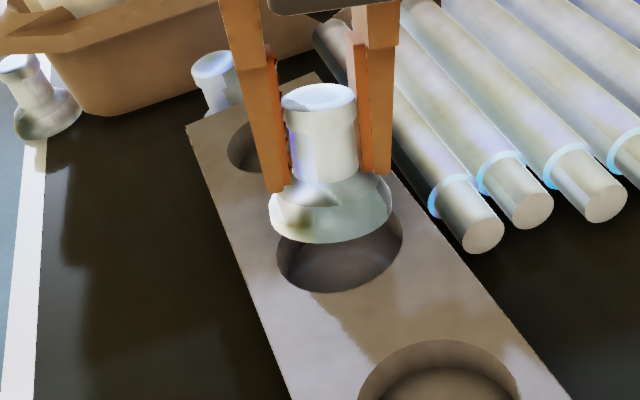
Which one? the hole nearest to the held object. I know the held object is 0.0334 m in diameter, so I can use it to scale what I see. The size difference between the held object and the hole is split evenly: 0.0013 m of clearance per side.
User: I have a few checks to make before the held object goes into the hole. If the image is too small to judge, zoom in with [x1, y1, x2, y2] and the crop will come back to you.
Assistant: [190, 30, 480, 320]
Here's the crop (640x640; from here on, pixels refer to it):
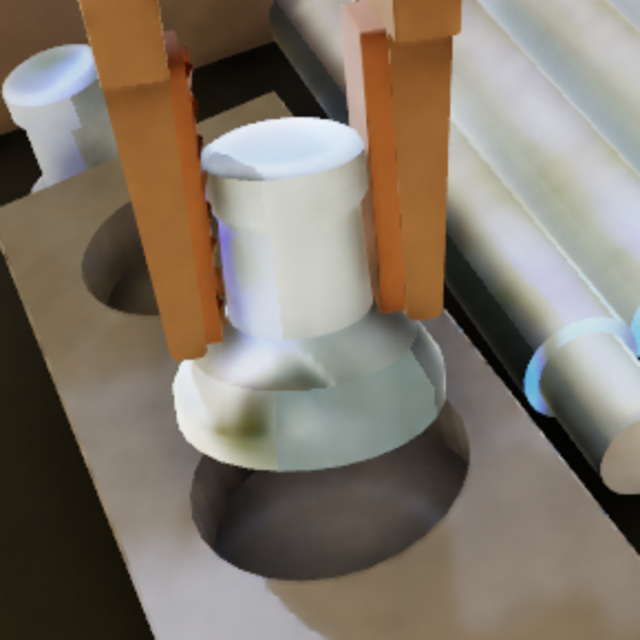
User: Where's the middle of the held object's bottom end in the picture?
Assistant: (311,399)
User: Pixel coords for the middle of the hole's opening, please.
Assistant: (327,469)
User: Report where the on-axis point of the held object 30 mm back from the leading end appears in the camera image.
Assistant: (284,174)
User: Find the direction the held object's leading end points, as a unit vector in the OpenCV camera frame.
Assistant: [0.11, 0.88, 0.47]
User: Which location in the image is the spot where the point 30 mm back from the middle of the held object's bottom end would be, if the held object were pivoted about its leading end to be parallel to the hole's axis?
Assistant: (247,209)
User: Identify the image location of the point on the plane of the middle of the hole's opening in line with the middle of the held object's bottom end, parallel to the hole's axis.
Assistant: (325,442)
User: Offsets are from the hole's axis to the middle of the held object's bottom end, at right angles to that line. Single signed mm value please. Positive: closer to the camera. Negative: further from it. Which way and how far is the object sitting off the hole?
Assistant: -5
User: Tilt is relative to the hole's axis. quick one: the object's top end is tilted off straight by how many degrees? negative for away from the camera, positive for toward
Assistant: -12°
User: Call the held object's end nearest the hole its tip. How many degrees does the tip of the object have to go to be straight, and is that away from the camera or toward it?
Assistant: 12°, away from the camera
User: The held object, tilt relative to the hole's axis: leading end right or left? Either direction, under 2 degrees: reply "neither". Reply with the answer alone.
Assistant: left
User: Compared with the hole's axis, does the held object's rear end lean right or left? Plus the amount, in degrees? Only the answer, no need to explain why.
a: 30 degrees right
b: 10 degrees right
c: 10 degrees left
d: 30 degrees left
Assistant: b
